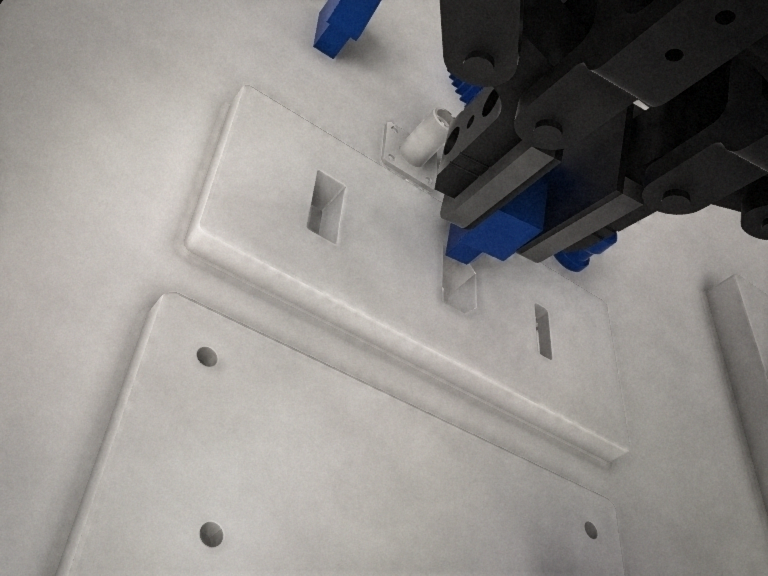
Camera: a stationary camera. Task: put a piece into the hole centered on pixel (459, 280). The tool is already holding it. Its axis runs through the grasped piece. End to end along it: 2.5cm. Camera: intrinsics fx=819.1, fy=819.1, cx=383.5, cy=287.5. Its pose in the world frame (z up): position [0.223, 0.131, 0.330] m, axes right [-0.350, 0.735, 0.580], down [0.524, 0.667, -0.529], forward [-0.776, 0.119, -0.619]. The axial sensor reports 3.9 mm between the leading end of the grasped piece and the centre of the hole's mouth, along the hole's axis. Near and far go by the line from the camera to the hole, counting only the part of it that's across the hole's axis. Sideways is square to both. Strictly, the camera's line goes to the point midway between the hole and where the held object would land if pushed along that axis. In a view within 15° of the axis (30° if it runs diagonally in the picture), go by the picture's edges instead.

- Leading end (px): x=464, y=233
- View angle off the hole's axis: 56°
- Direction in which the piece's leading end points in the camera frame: [-0.44, 0.39, 0.81]
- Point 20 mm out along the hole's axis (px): x=517, y=232
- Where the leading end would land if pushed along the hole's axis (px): x=454, y=242
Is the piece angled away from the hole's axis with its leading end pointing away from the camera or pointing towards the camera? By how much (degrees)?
Away, 16°
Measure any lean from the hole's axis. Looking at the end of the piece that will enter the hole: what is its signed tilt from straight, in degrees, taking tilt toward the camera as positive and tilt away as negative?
-16°
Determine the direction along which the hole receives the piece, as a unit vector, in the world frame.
[0.00, 0.00, -1.00]
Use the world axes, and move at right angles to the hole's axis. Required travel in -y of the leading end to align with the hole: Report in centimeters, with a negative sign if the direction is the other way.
-0.60
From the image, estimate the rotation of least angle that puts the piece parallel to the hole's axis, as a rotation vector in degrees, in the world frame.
[-2, -15, 0]
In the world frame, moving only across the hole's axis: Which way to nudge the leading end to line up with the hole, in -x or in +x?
+x
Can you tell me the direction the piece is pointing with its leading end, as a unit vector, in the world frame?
[-0.27, 0.03, -0.96]
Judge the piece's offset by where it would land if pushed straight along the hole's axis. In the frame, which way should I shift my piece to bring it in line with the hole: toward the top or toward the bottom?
bottom
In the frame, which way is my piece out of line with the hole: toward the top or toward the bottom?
top
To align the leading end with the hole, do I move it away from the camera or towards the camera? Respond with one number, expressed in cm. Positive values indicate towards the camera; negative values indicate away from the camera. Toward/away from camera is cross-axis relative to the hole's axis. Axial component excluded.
0.90
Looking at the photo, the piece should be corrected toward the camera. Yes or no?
Yes
